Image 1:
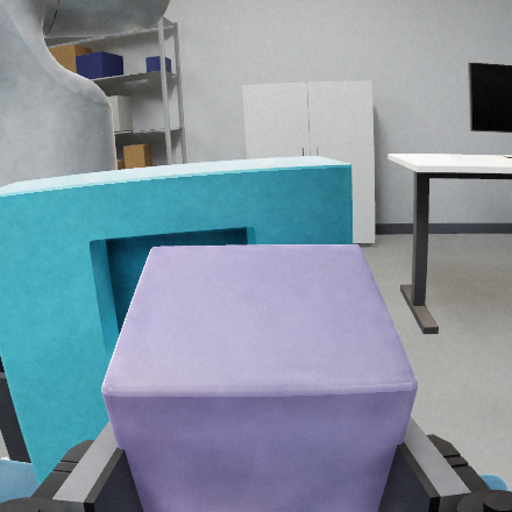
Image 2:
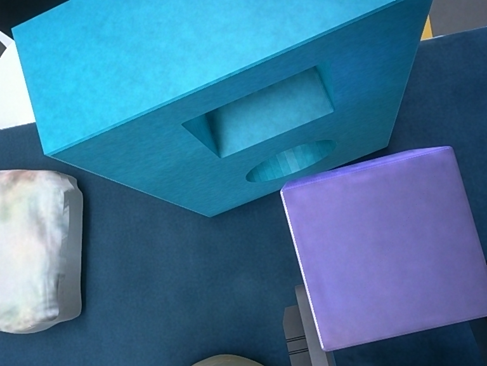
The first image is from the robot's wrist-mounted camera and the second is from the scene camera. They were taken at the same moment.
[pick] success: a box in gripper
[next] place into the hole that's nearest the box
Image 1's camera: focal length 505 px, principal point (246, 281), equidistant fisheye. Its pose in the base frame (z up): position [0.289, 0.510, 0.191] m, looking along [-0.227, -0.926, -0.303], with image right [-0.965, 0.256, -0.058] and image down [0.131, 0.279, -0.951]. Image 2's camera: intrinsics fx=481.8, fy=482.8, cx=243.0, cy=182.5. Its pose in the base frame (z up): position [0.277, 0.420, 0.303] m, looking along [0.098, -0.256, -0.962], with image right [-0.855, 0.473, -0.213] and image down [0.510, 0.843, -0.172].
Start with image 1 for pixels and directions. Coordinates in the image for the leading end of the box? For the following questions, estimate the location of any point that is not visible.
(256, 328)
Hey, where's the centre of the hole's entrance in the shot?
(178, 311)
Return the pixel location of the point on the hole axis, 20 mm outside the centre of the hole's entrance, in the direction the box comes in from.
(177, 335)
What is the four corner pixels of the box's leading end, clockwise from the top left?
(150, 244), (359, 241), (342, 394), (172, 396)
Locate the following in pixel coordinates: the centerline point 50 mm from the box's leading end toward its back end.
(259, 484)
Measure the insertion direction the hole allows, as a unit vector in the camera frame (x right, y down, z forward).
[-0.10, -0.30, 0.95]
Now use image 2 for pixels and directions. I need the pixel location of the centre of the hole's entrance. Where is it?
(266, 116)
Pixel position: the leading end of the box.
(354, 165)
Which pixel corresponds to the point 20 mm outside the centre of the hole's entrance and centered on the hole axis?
(286, 165)
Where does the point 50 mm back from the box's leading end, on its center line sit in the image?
(392, 307)
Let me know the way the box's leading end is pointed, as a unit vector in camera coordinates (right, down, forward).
[-0.26, -0.96, -0.01]
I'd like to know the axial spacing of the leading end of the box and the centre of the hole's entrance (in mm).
29.9 mm
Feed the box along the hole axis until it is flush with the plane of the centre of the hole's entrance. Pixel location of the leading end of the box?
(321, 89)
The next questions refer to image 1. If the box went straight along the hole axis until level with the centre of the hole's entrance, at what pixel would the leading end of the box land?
(245, 292)
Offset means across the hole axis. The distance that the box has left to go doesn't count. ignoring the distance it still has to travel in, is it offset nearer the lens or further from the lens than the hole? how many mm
nearer the lens, 3.9 mm
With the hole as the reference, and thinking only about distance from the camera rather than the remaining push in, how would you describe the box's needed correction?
Further from the camera
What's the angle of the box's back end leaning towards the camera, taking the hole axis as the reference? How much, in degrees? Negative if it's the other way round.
-13
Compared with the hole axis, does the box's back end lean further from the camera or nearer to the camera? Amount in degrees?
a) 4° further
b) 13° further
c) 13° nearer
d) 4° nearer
b
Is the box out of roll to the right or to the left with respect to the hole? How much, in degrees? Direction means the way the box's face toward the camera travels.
Right, 1°
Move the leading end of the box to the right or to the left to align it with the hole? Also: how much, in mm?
Left, 21.8 mm
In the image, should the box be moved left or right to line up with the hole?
Left
